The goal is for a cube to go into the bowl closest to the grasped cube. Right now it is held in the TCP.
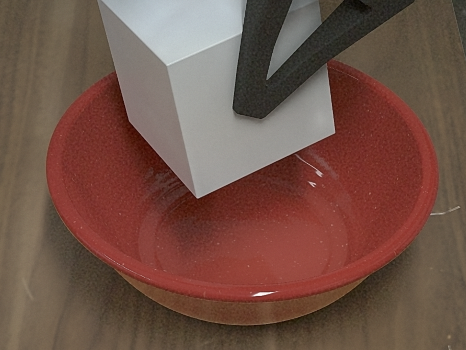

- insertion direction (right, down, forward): [0.00, 0.74, 0.68]
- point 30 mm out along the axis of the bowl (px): [243, 98]
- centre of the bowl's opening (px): [243, 154]
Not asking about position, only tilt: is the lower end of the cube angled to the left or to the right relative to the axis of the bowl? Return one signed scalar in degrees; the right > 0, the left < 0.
8.4
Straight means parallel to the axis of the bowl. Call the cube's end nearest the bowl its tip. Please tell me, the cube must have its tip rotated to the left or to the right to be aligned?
To the left.
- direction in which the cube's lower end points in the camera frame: [0.14, 0.75, 0.65]
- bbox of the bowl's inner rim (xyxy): [64, 49, 423, 284]
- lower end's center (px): [229, 127]
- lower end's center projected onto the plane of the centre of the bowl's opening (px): [229, 139]
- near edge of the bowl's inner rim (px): [245, 286]
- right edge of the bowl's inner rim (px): [423, 153]
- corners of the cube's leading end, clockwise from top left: [128, 121], [258, 63], [336, 133], [197, 199]
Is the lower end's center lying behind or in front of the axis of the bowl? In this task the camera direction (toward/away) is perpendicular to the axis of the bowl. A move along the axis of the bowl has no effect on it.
behind
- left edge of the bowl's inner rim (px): [62, 156]
